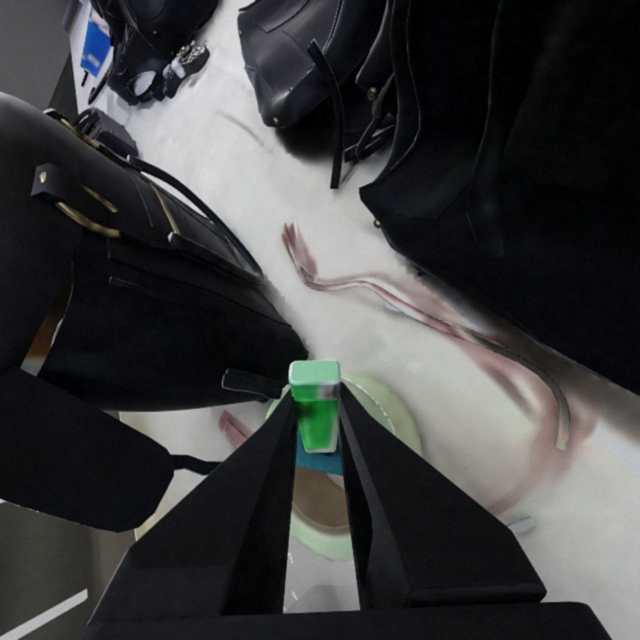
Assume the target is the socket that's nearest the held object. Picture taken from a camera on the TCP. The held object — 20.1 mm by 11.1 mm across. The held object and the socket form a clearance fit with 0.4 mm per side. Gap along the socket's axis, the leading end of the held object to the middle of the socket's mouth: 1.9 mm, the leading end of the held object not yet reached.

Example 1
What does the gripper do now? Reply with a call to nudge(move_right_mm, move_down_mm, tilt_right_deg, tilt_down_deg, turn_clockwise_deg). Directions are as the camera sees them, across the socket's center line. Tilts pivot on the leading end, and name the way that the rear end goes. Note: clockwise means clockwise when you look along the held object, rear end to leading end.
nudge(-0.5, 0.3, 1, 16, 11)

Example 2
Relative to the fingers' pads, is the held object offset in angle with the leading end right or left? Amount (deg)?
right, 1.1°

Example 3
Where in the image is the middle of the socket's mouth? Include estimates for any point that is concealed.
(319, 443)

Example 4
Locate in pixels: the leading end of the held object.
(320, 443)

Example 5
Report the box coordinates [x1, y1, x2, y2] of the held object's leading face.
[304, 434, 336, 453]

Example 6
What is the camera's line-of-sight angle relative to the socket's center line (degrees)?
0.4°

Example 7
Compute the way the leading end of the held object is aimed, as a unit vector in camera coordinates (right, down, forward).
[0.03, 0.69, 0.72]

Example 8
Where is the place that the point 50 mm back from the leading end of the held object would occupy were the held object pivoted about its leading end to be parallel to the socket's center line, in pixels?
(319, 443)

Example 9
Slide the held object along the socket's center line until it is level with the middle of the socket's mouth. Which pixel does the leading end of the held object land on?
(320, 443)

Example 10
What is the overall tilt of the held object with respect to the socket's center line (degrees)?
16.4°
